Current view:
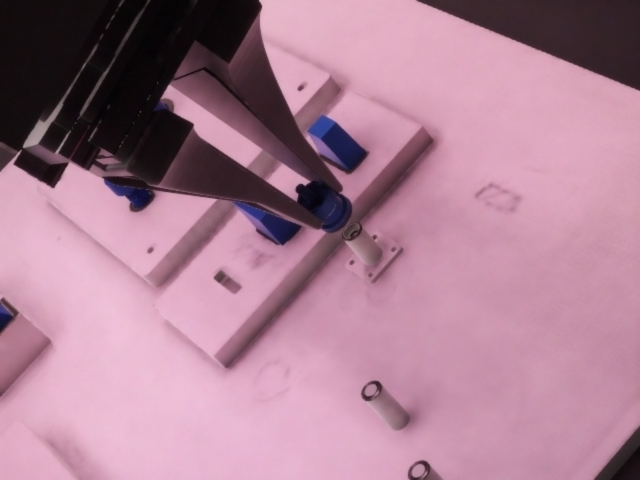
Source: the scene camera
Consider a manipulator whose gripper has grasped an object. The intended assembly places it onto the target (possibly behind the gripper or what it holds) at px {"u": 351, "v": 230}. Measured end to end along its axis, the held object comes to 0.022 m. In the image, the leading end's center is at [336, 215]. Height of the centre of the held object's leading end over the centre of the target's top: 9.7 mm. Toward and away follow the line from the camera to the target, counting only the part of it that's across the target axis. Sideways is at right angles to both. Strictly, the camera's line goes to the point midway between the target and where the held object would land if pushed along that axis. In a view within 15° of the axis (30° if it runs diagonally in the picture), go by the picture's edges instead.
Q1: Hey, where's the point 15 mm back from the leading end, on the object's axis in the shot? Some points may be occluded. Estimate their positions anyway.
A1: [311, 196]

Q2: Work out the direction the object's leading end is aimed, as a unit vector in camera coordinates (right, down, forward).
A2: [0.59, 0.41, 0.70]

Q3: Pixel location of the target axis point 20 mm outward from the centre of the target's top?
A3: [321, 197]

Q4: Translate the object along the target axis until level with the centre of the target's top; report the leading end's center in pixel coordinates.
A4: [350, 231]

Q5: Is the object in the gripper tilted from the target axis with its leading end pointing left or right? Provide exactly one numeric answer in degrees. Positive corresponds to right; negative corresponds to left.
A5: +9

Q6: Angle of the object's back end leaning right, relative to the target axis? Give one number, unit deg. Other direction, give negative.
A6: -9

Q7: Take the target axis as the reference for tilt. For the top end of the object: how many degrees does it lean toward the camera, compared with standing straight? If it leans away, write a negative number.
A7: +7°

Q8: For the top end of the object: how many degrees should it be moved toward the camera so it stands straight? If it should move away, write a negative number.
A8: -7°
